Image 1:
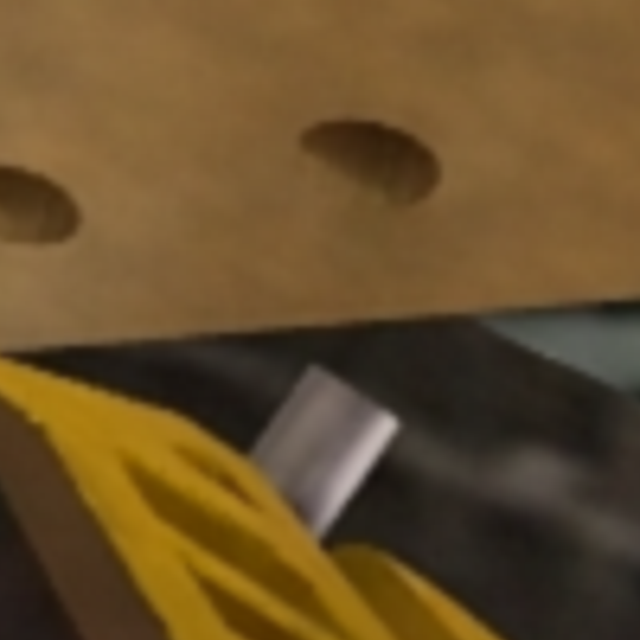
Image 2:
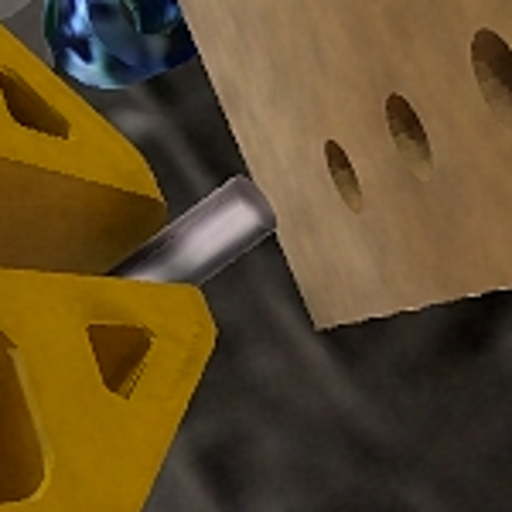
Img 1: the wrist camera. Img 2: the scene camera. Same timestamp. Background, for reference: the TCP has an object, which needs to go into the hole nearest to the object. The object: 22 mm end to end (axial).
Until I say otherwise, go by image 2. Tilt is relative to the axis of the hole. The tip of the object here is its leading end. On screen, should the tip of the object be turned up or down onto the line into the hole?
down
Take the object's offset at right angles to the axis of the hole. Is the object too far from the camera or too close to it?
Too close to the camera, by 2.5 mm.
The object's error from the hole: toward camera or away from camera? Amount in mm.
Toward camera, 2.5 mm.
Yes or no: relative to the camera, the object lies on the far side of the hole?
No
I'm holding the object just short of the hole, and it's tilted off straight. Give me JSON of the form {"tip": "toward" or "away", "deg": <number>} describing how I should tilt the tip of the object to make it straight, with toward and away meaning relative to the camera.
{"tip": "away", "deg": 32.5}
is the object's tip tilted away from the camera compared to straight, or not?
no
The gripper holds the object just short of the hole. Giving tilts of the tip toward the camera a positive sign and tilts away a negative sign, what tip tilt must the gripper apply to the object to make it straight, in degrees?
-32.5°
